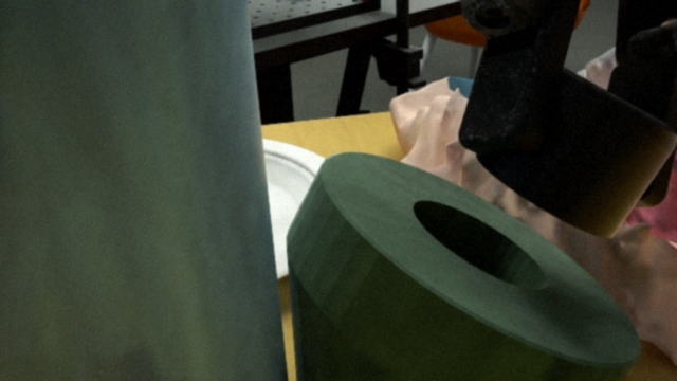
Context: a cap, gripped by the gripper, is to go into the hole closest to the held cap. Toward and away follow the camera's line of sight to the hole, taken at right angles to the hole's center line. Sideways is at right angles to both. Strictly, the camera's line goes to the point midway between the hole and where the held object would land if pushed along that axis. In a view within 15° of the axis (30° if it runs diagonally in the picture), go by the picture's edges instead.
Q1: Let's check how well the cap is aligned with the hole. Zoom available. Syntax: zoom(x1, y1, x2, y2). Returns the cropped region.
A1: zoom(340, 50, 670, 380)
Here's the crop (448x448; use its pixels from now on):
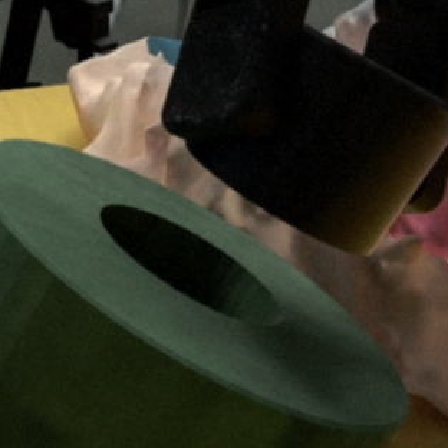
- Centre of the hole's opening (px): (190, 261)
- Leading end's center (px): (276, 195)
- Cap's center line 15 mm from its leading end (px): (324, 124)
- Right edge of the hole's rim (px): (282, 318)
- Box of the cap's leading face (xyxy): [185, 139, 369, 257]
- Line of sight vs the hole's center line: 74 deg
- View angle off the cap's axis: 80 deg
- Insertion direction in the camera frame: [-0.45, 0.84, 0.32]
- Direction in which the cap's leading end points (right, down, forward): [-0.47, 0.83, 0.31]
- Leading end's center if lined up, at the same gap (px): (244, 176)
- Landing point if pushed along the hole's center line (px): (220, 280)

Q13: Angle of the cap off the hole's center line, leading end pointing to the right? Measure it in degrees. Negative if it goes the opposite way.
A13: -1

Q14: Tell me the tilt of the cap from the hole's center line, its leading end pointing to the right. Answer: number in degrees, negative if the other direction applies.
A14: -1
